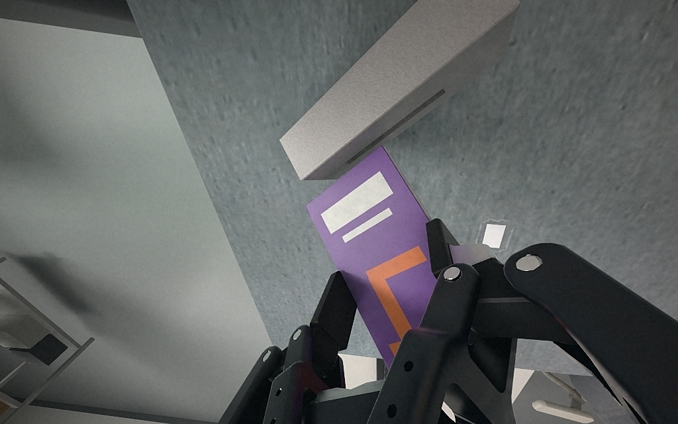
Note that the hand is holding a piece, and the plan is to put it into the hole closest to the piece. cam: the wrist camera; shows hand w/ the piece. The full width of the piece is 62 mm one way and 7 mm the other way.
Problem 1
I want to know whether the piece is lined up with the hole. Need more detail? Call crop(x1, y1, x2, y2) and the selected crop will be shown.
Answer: crop(250, 20, 570, 340)
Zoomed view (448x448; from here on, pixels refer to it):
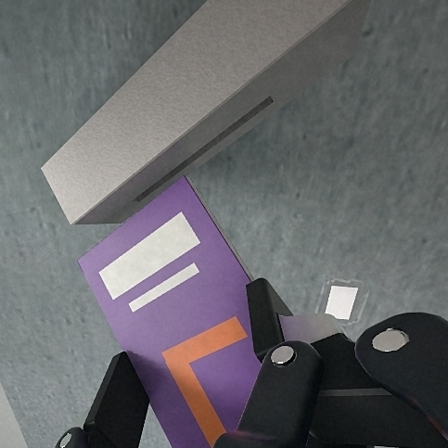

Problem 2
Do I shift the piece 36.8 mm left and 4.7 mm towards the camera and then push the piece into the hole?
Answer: No. That move goes the wrong way. Swing the piece's rear end 5 degrees away from the camera, pivoting on its leading end. Shift the piece 36.8 mm right and 4.7 mm towards the camera. Then push it straight in.
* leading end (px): (128, 222)
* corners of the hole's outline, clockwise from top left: (131, 200), (271, 94), (273, 101), (139, 201)
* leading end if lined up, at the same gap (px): (205, 172)
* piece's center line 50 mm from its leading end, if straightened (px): (186, 327)
